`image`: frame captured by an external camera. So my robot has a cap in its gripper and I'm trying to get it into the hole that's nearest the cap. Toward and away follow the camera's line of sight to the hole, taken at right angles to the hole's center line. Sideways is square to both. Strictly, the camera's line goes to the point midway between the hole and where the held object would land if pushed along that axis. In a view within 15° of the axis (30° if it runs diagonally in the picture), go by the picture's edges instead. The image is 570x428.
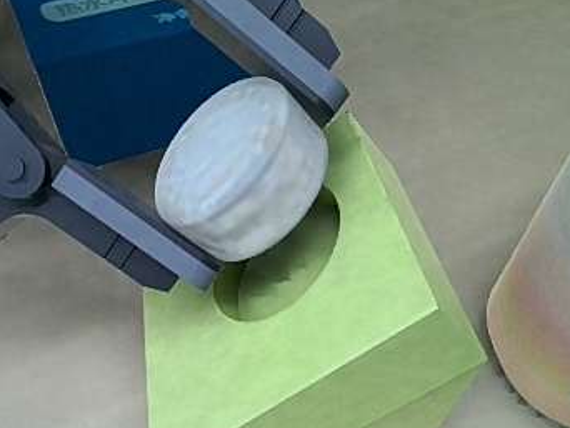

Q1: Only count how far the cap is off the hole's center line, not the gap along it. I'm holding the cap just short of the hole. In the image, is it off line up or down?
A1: up
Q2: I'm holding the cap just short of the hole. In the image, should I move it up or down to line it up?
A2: down
